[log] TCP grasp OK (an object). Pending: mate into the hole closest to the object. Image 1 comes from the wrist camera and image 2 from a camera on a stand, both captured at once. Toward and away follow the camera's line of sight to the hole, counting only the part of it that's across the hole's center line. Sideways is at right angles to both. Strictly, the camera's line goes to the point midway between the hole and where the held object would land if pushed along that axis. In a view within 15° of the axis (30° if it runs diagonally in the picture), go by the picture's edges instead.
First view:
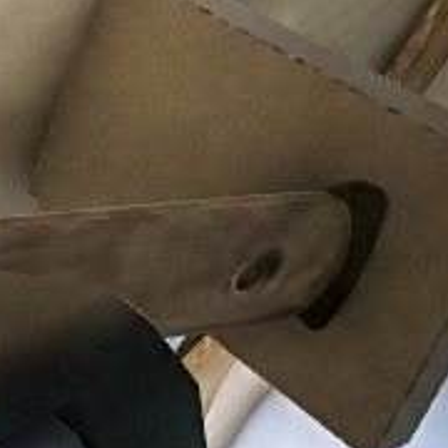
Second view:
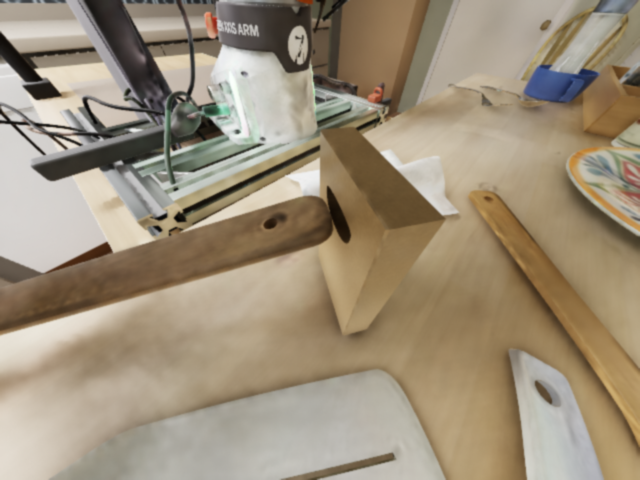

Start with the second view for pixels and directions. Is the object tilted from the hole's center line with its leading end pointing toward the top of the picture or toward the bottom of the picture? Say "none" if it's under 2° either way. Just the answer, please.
Up

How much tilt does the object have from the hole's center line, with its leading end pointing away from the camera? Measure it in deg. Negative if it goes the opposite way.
-7
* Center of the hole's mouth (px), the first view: [328, 250]
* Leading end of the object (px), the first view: [321, 249]
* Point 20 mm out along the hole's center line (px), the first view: [268, 268]
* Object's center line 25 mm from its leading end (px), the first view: [225, 259]
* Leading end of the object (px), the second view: [329, 215]
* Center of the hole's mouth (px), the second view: [336, 215]
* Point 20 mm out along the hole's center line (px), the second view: [290, 223]
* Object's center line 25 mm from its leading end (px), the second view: [273, 232]
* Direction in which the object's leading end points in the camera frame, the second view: [0.96, -0.29, 0.04]
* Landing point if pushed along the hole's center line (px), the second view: [336, 214]
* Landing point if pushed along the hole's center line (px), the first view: [329, 247]

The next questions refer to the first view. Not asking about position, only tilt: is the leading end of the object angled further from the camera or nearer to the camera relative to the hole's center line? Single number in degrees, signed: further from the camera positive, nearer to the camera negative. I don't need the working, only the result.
-6
